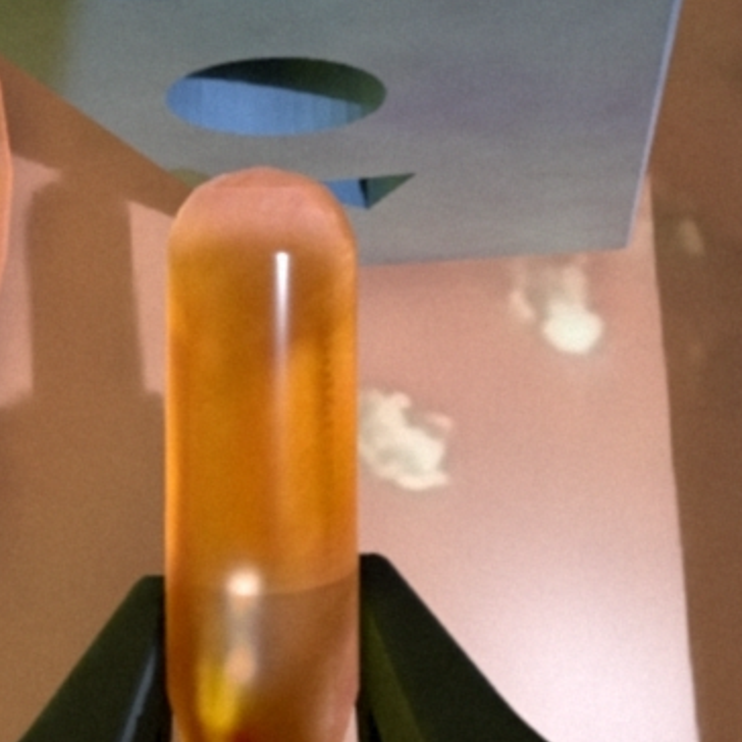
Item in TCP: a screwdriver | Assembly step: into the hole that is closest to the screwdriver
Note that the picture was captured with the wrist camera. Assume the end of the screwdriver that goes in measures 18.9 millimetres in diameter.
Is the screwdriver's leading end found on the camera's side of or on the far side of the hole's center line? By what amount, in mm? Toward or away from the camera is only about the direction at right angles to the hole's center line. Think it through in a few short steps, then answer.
Leading end at (261, 166), hole at (275, 100)
Gap along the axis ≈ 7.7 mm
Pushed straight in, it lands at (260, 92)
Its miss has a component of 8.3 px towards the camera
Scale that way ≈ 3.52 px/mm
Offset = 8.3 / 3.52 = 2.4 mm
=> camera's side, 2.4 mm
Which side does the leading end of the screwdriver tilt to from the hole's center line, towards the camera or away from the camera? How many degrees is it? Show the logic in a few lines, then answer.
If it were straight, the screwdriver would be seen about 73° from end-on
It's seen about 89° from end-on
Its tail end leans 89 - 73 = 16° away from the camera, so its leading end points towards the camera
=> towards, 16°
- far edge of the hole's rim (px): (275, 135)
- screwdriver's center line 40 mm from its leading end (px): (262, 563)
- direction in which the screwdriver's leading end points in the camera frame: [0.00, -1.00, -0.08]
